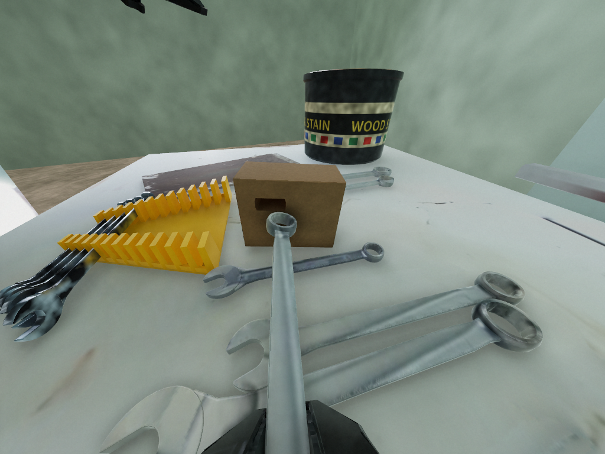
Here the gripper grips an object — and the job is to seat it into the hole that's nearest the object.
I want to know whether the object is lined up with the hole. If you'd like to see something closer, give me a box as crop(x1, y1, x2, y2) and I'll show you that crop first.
crop(210, 170, 360, 320)
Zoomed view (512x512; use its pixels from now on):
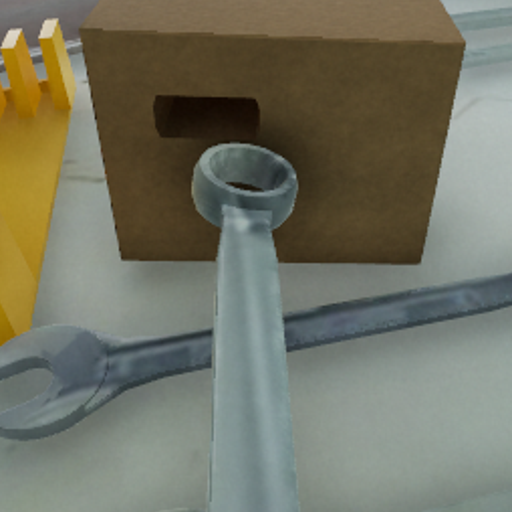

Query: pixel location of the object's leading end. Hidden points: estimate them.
(244, 159)

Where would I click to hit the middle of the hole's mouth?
(207, 118)

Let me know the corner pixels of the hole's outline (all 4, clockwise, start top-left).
(151, 95), (259, 98), (259, 140), (156, 137)

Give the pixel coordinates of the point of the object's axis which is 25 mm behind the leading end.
(246, 245)

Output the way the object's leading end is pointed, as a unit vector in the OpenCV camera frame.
[-0.11, -0.57, 0.82]

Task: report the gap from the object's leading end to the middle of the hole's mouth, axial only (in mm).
3.0

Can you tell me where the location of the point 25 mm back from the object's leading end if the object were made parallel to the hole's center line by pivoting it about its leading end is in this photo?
(234, 248)

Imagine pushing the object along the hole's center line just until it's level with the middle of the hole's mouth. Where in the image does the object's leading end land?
(245, 151)

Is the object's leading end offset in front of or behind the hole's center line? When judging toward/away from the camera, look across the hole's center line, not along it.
Behind

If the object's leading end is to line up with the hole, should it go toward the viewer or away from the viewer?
Toward

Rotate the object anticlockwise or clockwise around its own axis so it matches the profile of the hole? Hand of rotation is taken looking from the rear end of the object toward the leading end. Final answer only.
Anticlockwise

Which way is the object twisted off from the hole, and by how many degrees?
Clockwise, 11°

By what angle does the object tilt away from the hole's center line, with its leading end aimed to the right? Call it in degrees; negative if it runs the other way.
-4

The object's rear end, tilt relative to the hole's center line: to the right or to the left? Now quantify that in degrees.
4° right

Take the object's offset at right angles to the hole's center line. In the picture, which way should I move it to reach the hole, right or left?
left

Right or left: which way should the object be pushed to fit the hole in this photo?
It should be pushed to the left.

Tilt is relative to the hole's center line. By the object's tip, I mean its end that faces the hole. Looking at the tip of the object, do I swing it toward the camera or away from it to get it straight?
Toward

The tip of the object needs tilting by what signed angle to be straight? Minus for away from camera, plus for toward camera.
+2°
